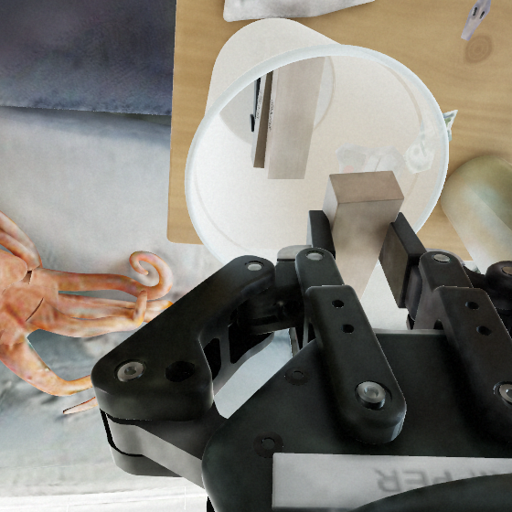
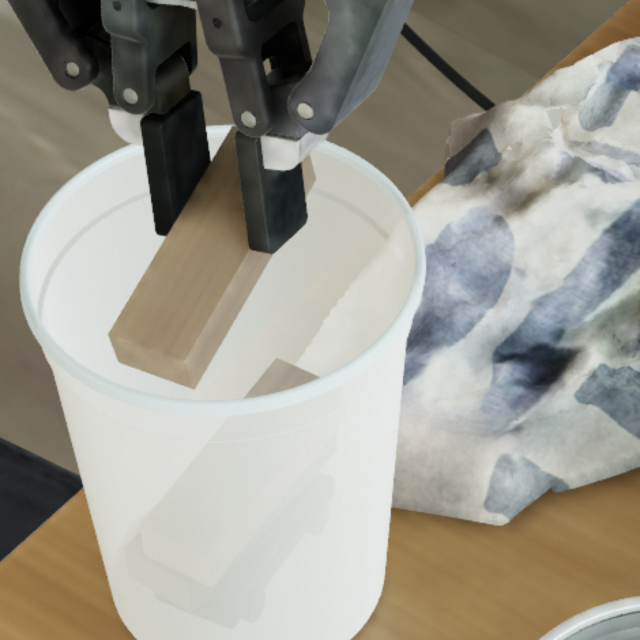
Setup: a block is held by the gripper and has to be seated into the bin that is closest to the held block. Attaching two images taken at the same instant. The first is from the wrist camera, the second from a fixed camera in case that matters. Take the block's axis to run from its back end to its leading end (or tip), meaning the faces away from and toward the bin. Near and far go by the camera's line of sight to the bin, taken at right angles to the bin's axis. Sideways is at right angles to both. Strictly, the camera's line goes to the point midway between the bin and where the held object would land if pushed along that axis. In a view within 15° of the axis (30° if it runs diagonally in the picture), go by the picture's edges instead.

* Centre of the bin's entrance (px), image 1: (321, 193)
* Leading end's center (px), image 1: (342, 235)
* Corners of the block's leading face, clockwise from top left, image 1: (328, 173), (393, 169), (352, 279), (306, 284)
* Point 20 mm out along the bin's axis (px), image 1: (332, 219)
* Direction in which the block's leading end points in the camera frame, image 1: [-0.16, -0.81, 0.56]
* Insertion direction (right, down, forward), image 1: [-0.17, -0.65, 0.74]
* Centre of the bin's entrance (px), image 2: (222, 260)
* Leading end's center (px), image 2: (218, 270)
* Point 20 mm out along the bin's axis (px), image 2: (217, 209)
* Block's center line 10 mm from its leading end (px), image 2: (212, 250)
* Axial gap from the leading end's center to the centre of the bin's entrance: 12.4 mm
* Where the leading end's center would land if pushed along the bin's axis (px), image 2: (221, 301)
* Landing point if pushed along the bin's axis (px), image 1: (335, 219)
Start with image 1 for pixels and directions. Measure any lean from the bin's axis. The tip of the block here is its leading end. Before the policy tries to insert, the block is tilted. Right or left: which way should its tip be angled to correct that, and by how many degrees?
Left, 6.0 degrees
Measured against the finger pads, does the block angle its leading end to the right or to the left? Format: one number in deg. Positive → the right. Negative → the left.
-9.6
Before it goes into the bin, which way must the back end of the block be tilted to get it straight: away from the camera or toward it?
The back end must be tilted 12.6° toward the camera.
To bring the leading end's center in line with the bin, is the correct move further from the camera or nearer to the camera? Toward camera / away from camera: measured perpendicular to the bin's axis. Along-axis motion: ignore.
Nearer
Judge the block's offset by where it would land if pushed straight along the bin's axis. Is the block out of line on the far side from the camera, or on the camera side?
On the far side from the camera, 16.8 mm.
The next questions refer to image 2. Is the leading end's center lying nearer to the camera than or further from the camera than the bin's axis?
Nearer
